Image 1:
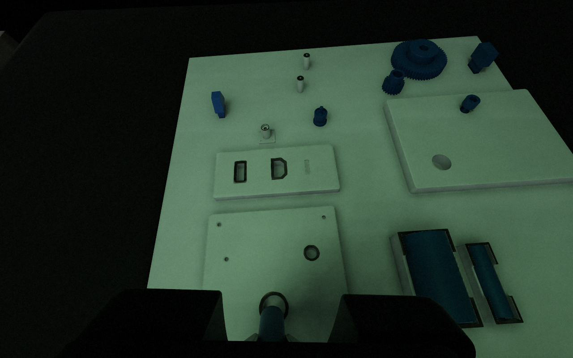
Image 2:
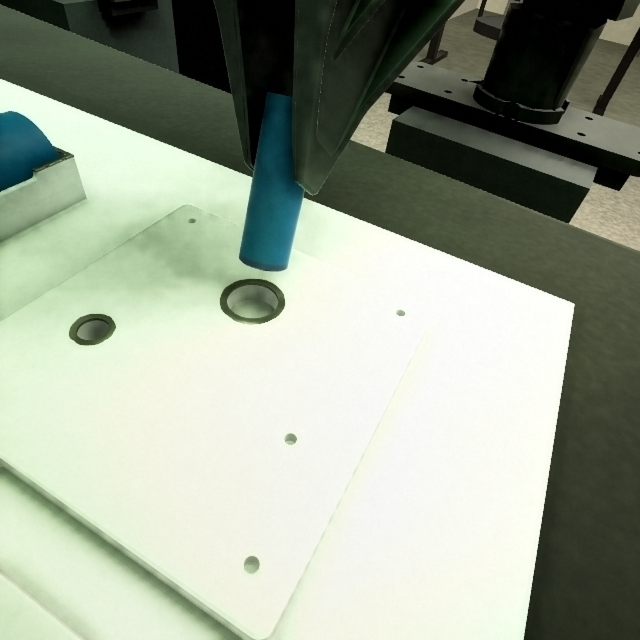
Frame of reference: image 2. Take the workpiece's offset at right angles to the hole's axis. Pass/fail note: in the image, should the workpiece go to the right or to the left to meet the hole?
To the left
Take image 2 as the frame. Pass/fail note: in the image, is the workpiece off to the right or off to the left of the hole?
Off to the right
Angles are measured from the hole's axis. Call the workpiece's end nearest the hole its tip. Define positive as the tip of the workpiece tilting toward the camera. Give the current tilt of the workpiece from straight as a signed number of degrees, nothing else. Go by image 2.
22
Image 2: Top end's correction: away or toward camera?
toward
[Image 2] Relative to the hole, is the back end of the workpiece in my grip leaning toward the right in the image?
Yes
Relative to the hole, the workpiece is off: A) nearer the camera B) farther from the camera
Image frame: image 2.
B
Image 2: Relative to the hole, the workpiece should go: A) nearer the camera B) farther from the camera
A
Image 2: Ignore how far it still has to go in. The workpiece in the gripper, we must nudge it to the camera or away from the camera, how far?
To the camera, 4 mm.
